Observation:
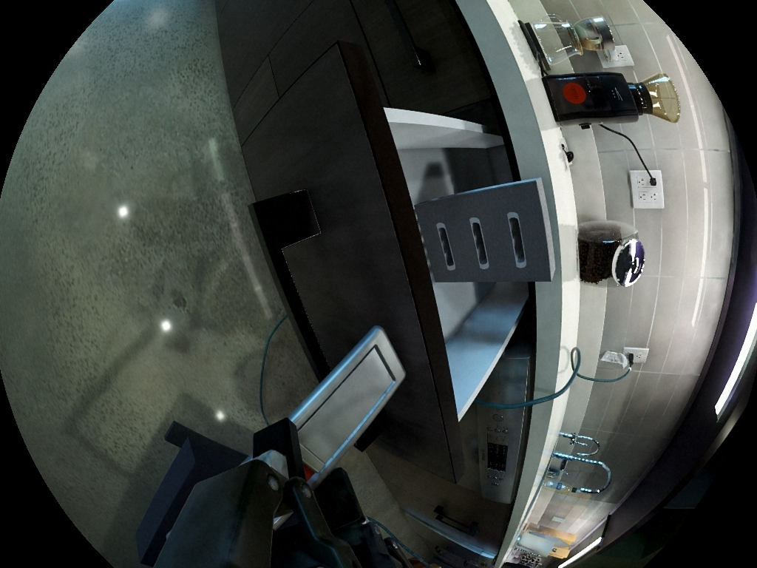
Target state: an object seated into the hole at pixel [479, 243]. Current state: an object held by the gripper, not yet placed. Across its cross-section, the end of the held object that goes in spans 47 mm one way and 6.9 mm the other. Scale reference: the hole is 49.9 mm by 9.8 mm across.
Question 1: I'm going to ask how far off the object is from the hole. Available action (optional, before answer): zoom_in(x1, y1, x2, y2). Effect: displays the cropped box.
zoom_in(270, 110, 660, 500)
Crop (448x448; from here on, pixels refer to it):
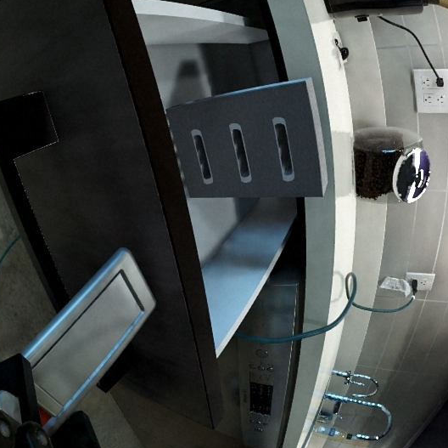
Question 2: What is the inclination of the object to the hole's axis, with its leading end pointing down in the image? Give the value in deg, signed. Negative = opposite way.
-7
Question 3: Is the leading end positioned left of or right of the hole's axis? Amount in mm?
Right, 15.6 mm
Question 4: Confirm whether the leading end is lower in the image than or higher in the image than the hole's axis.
Lower
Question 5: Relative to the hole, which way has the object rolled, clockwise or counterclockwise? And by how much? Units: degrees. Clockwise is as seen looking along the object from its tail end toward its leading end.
0°
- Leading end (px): (141, 275)
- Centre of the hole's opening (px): (241, 153)
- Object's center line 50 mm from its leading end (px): (85, 342)
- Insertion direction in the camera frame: [0.65, -0.42, 0.63]
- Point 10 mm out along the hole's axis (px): (237, 156)
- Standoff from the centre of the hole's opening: 177.7 mm
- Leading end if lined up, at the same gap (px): (120, 250)
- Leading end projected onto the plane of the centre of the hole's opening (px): (253, 167)
